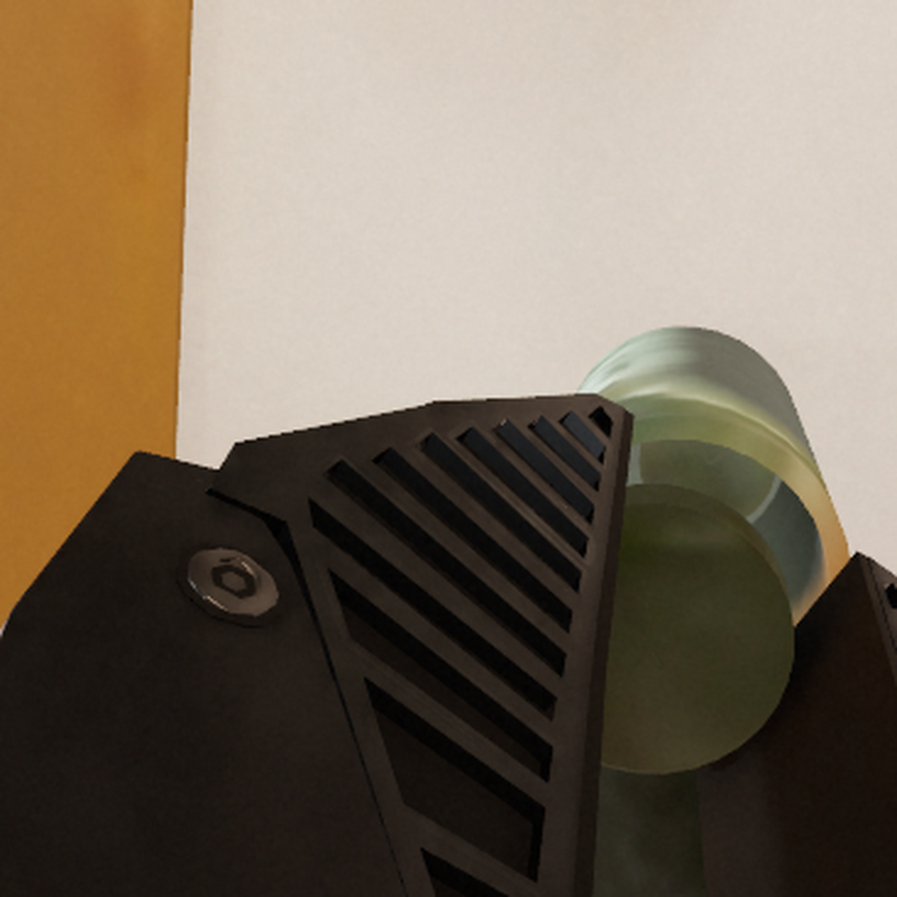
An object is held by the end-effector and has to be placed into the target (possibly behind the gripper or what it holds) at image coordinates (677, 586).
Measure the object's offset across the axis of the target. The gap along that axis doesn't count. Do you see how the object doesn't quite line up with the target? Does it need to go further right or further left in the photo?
It needs to go further right.

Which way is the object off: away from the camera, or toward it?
toward

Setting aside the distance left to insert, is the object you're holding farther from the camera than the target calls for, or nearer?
Nearer
